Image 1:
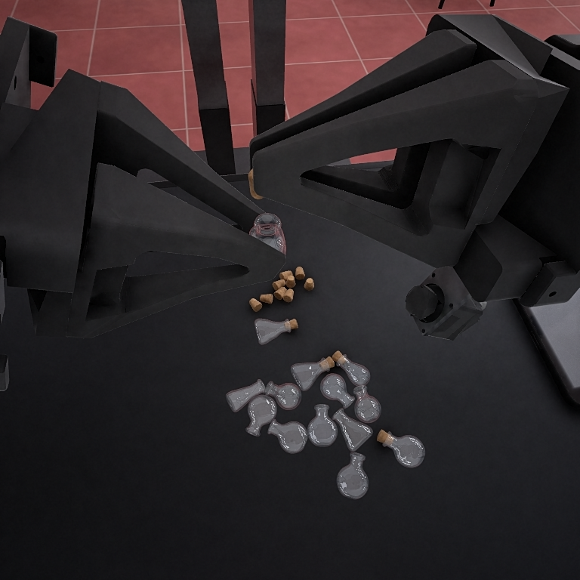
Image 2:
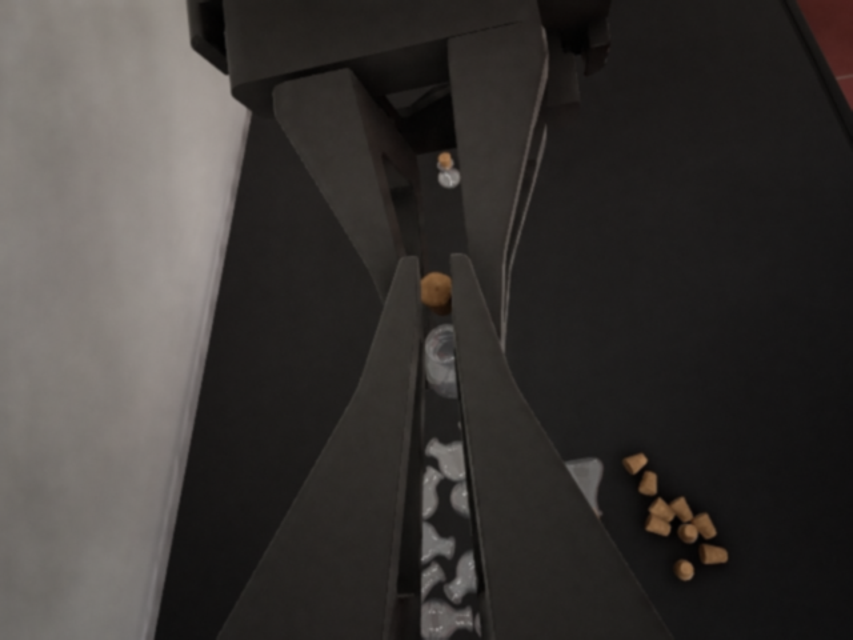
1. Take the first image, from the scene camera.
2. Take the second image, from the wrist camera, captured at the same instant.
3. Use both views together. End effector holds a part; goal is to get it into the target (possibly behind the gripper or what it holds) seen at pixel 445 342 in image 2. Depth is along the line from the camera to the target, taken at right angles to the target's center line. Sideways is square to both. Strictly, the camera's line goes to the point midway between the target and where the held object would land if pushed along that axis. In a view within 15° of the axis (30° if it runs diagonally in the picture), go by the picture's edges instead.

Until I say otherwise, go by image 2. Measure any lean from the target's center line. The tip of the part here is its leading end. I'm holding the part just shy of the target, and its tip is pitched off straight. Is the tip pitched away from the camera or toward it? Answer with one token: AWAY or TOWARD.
AWAY

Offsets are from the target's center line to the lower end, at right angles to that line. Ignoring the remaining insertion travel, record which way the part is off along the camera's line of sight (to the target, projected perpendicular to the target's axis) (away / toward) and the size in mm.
Away, 2 mm

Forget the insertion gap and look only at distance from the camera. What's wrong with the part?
Too far from the camera.

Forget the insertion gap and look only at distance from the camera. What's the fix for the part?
Move it toward the camera.

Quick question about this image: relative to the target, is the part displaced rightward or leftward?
It's displaced rightward.

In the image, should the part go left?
Yes
